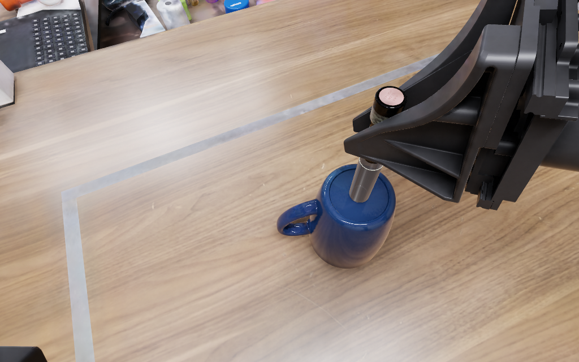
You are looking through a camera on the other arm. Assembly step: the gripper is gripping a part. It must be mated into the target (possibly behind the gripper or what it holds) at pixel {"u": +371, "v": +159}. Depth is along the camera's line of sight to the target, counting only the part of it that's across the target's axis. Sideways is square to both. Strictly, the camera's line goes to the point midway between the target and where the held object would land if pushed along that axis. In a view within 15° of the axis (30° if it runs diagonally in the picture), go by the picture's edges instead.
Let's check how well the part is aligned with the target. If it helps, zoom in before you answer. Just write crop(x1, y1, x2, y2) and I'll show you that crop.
crop(320, 80, 420, 180)
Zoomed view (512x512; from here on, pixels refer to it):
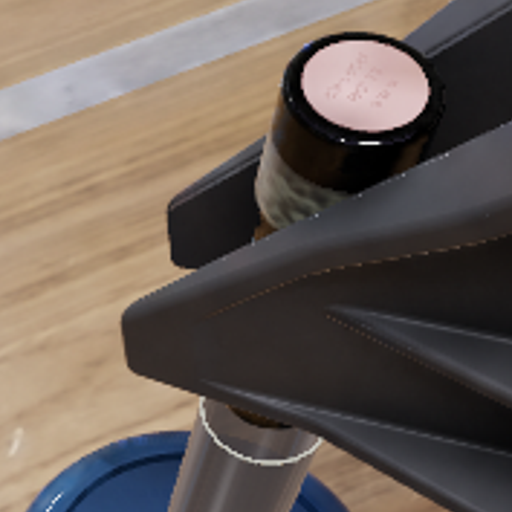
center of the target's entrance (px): [264, 408]
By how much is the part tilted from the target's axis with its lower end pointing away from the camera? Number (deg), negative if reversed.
0
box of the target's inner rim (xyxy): [204, 359, 325, 460]
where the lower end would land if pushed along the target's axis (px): [267, 397]
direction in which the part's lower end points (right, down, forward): [0.05, 0.50, 0.86]
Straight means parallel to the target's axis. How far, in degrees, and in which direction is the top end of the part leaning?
2° to the left
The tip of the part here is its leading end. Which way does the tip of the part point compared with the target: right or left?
Right
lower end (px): [271, 386]
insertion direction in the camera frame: [0.02, 0.49, 0.87]
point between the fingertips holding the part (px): [146, 287]
